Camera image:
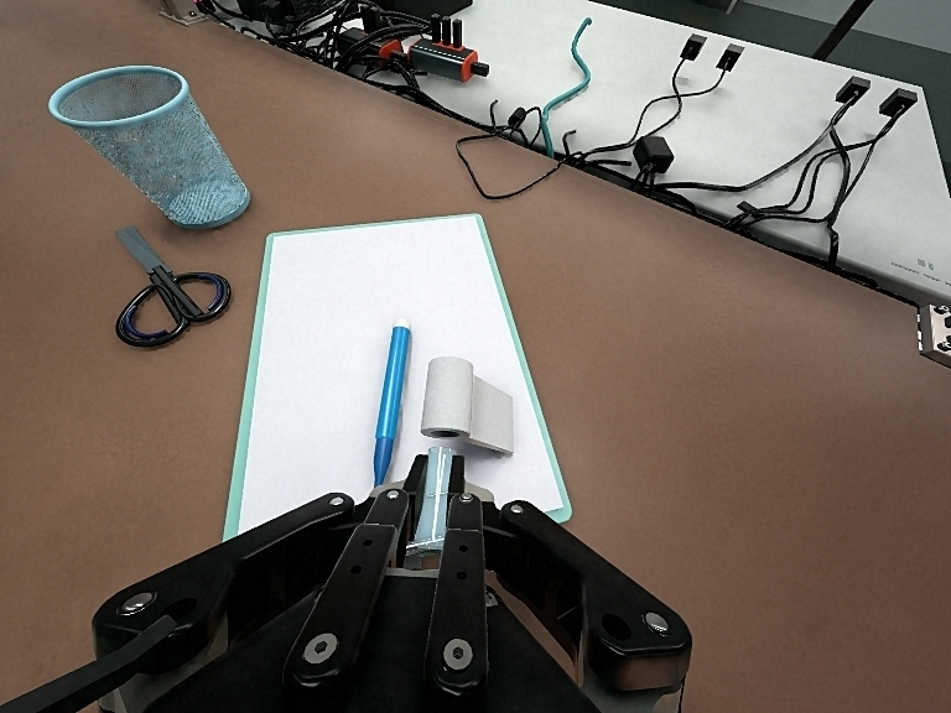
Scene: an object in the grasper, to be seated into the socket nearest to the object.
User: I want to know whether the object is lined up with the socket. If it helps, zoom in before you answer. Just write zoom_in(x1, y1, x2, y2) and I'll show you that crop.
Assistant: zoom_in(340, 410, 550, 620)
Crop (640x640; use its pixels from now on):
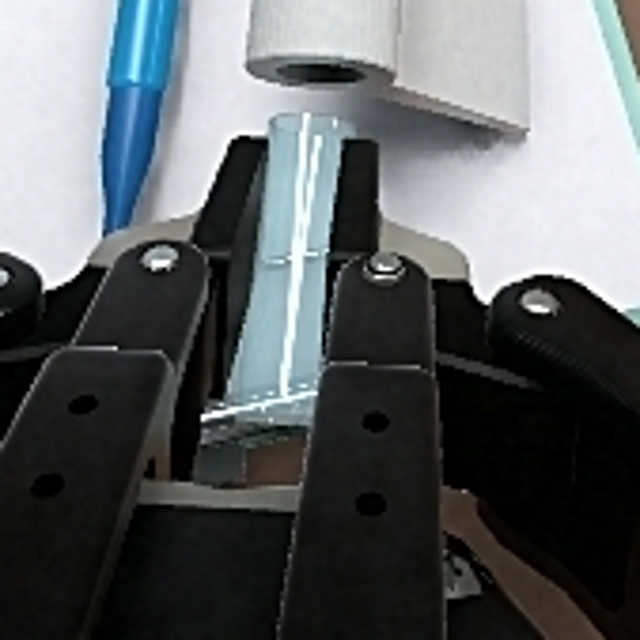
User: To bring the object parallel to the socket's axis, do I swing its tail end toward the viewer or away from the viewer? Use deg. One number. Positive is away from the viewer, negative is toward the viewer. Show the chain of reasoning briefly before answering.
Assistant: If it were straight, the object would be seen about 81° from end-on
It's seen about 75° from end-on
Its tail end leans 81 - 75 = 6° toward the viewer, so its leading end points away from the viewer
Answer: 6
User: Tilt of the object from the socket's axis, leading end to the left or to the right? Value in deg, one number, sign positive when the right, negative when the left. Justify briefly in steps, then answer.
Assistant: Leading end at (312, 125)
30 mm back along its center line: (291, 313)
If it were straight, that would be at (296, 314)
The difference has a component of 4.9 px to the left
At about 6.21 px/mm, that's 4.9 / 6.21 = 0.8 mm
Its tail end leans asin(0.8 / 30) = 2° that way, so its leading end points to the right
Answer: 2
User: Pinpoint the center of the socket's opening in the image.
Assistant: (320, 74)
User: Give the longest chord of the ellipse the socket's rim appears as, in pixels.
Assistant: 91 px
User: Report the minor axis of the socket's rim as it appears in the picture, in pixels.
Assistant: 20 px
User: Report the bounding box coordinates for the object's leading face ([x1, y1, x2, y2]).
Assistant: [268, 112, 356, 136]
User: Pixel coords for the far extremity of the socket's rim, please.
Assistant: (319, 83)
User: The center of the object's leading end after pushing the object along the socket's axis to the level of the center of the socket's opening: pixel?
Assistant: (317, 69)
